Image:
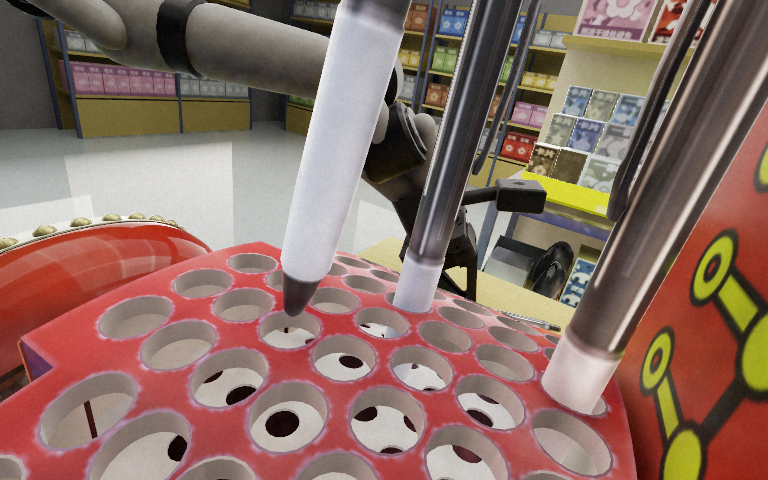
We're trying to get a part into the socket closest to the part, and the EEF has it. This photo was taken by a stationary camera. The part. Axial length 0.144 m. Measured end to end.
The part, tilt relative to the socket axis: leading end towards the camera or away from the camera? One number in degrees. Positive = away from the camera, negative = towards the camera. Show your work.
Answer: If it were straight, the part would be seen about 53° from end-on
It's seen about 51° from end-on
Its upper end leans 53 - 51 = 2° towards the camera, so its leading end points away from the camera
Answer: 2

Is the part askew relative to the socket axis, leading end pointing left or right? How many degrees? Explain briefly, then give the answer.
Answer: Leading end at (292, 313)
50 mm back along its center line: (356, 73)
If it were straight, that would be at (309, 60)
The difference has a component of 47.7 px right
At about 6.33 px/mm, that's 47.7 / 6.33 = 7.5 mm
Its upper end leans asin(7.5 / 50) = 9° that way, so its leading end points left
Answer: left, 9°

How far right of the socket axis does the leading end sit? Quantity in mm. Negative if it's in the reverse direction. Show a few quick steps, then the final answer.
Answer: Leading end at (292, 313), socket at (291, 329)
Gap along the axis ≈ 4.4 mm
Pushed straight in, it lands at (291, 329)
Its miss has a component of 0.1 px right
Scale that way ≈ 4.63 px/mm
Offset = 0.1 / 4.63 = 0.0 mm
Answer: 0.0
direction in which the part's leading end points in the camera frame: [-0.31, 0.85, 0.42]
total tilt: 9°
